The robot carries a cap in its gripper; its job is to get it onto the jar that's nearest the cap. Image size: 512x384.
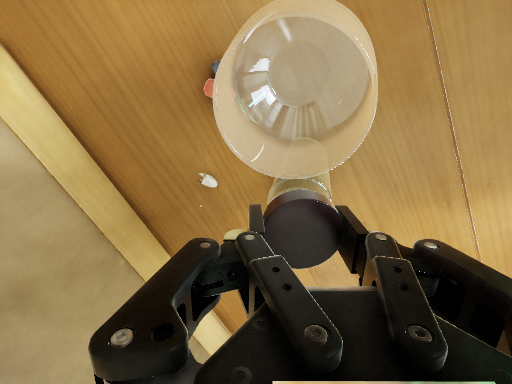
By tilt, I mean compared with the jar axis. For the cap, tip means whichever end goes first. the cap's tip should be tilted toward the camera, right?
yes
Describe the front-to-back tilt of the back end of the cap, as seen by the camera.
Leaning toward the camera
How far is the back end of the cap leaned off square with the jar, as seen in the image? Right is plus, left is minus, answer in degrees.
11°
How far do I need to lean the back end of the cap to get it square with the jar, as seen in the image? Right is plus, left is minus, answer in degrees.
-11°
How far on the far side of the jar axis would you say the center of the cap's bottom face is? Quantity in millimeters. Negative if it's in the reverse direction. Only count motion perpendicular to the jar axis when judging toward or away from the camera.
-2.7
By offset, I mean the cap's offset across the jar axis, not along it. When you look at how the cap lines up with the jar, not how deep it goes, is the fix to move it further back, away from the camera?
Yes
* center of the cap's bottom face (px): (298, 224)
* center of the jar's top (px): (298, 214)
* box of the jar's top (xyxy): [267, 187, 330, 239]
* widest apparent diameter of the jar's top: 64 px
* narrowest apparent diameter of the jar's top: 52 px
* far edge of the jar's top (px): (296, 239)
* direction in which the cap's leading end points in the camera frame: [-0.03, -0.42, 0.91]
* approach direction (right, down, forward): [0.17, -0.49, 0.85]
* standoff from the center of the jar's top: 13.9 mm
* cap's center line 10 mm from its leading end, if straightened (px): (298, 235)
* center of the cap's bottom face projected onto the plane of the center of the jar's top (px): (299, 211)
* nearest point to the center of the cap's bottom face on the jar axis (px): (297, 228)
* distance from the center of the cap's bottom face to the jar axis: 2.7 mm
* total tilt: 12°
